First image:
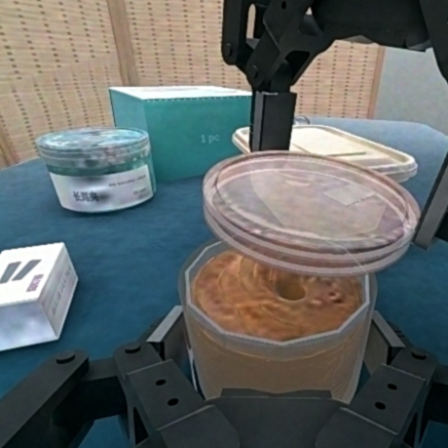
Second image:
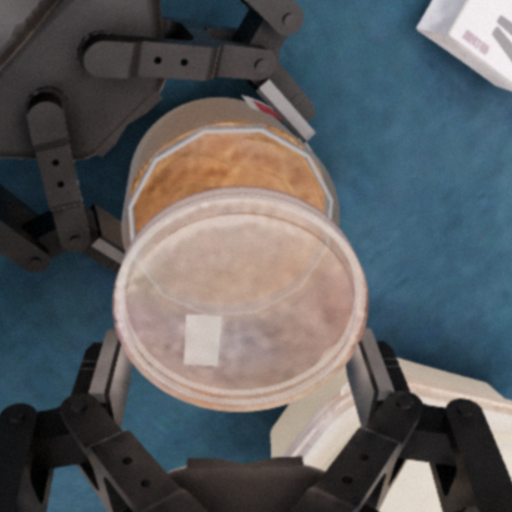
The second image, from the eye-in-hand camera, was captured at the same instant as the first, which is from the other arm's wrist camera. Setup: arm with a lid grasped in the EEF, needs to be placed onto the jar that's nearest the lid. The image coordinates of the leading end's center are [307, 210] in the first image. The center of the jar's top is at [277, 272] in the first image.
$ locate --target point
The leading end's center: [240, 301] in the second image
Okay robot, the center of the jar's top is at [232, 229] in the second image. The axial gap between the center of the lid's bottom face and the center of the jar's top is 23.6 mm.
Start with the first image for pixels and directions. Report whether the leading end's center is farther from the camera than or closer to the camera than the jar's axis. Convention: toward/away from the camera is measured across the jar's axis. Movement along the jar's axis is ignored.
Farther
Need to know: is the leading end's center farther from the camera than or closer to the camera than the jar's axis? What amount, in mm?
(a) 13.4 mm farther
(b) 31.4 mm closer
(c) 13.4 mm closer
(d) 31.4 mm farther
a
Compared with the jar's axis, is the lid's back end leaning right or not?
Yes
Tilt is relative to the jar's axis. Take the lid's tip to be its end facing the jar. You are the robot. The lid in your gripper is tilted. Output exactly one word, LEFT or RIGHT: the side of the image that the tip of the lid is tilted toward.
LEFT
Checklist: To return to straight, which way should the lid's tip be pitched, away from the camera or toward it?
The tip should be pitched 3.6° toward the camera.
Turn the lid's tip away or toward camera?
toward
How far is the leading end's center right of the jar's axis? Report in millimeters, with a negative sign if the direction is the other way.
11.0
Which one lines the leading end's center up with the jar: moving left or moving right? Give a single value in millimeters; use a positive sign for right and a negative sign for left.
-11.0
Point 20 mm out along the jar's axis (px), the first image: [279, 231]
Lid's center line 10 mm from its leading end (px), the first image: [310, 189]
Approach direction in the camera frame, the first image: [-0.03, 0.86, 0.52]
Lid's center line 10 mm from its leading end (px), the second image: [241, 317]
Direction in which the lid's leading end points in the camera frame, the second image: [-0.06, -0.35, 0.93]
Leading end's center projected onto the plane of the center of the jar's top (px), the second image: [232, 269]
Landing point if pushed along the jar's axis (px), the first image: [303, 256]
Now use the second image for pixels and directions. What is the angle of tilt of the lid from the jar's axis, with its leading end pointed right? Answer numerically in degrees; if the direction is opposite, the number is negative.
6.0
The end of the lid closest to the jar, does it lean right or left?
It leans right.
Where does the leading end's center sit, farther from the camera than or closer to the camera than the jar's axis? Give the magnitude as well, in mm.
Farther, 16.9 mm
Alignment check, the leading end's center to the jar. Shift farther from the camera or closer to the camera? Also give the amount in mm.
Closer, 16.9 mm
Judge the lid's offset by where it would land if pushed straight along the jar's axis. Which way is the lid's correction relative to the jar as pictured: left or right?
Right
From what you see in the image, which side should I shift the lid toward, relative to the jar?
The right
